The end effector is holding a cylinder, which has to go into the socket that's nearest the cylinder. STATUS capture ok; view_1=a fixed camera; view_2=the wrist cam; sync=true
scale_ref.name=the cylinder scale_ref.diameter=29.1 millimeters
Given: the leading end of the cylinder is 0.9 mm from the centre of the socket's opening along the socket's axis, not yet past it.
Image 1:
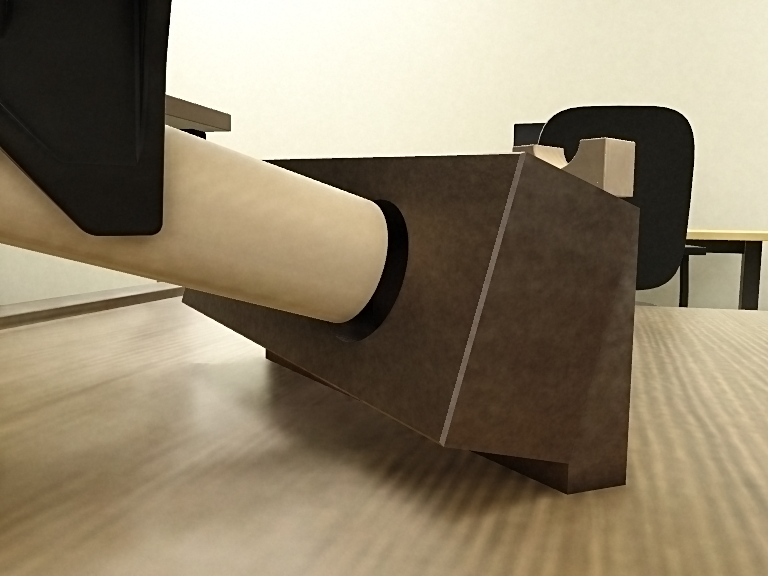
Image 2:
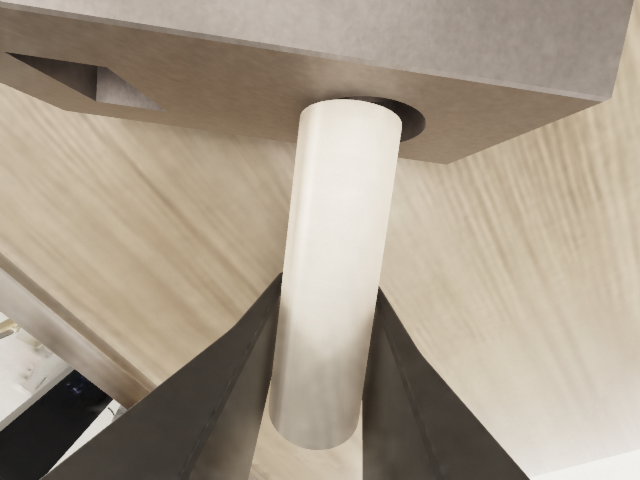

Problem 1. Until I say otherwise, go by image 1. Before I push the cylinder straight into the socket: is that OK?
Not yet. Move the cylinder 5.0 mm nearer to the camera. Then guide it straight in.
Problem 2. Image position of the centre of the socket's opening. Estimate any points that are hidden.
(362, 270)
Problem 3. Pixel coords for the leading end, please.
(349, 261)
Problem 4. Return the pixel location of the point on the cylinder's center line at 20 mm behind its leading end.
(272, 237)
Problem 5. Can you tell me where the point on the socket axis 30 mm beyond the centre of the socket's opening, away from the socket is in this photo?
(239, 233)
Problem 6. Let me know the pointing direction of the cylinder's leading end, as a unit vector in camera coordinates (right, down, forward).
[0.79, 0.23, 0.56]
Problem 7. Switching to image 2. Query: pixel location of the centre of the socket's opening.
(366, 126)
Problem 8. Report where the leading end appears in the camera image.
(349, 125)
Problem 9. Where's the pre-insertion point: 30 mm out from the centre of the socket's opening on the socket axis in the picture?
(351, 226)
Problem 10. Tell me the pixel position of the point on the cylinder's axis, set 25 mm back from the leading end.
(338, 210)
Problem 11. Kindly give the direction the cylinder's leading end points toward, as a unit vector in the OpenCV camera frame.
[0.12, -0.99, -0.09]
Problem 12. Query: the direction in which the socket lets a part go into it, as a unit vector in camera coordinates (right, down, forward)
[0.13, -0.99, -0.09]
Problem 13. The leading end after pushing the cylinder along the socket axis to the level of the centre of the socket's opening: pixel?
(350, 121)
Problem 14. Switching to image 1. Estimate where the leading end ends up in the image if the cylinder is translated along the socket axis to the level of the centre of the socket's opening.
(352, 262)
